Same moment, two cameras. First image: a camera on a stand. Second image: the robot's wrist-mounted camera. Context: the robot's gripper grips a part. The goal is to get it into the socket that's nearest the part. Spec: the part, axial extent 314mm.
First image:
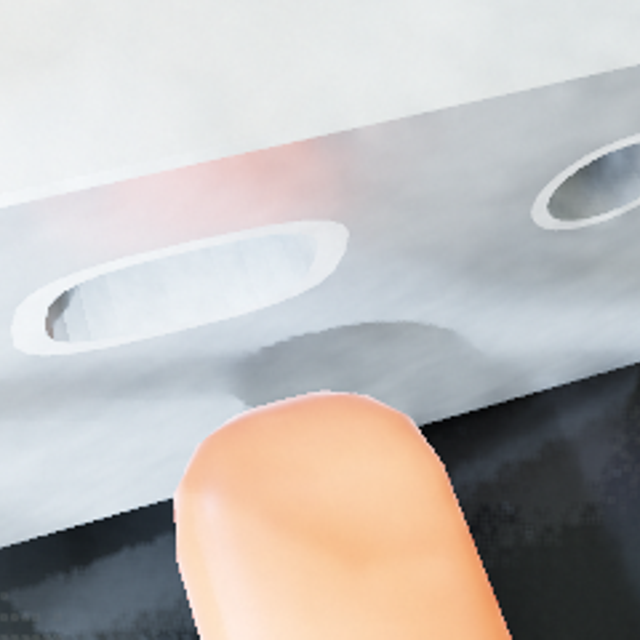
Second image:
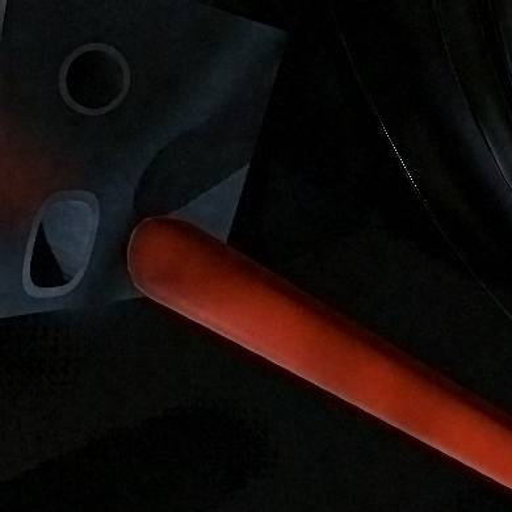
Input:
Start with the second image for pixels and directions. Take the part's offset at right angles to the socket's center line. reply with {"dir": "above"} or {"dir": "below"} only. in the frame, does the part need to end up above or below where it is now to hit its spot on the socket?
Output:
{"dir": "below"}
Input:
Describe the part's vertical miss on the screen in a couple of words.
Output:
Too far up
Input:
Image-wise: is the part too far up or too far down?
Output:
Too far up
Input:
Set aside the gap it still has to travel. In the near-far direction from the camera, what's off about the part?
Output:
It's too far from the camera.
